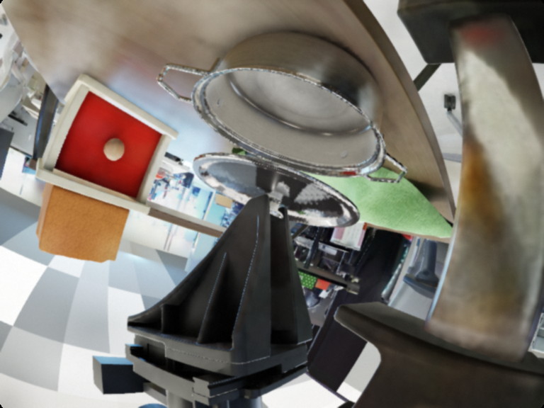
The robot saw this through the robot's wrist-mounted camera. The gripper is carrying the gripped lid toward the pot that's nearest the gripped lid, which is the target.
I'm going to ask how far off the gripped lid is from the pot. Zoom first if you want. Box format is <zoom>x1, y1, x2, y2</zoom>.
<zoom>120, 0, 440, 320</zoom>
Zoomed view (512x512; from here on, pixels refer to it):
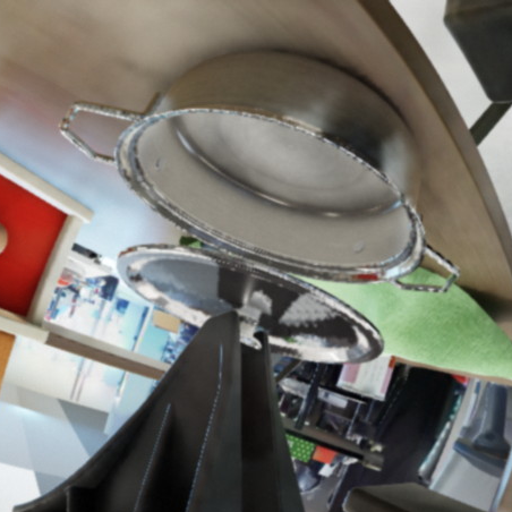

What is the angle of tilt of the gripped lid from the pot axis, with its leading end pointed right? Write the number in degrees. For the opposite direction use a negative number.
-1

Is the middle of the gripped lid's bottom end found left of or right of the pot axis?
right

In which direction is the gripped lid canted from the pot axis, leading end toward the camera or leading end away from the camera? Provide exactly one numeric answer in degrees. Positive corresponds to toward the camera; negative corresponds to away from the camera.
-6

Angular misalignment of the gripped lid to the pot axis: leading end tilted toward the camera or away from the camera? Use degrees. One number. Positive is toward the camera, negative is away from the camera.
-6

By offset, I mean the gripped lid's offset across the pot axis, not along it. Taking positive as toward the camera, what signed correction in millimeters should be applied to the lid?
+23.6 mm

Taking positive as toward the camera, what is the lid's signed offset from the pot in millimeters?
-23.6 mm
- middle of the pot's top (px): [263, 219]
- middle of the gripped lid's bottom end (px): [247, 312]
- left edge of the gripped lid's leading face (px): [120, 269]
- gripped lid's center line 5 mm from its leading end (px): [242, 325]
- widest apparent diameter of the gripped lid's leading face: 280 px
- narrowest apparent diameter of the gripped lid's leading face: 81 px
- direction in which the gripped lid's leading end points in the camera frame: [0.31, -0.92, 0.22]
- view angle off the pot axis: 67°
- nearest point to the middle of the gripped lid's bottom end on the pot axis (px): [235, 295]
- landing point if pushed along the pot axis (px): [269, 248]
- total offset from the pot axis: 24.2 mm
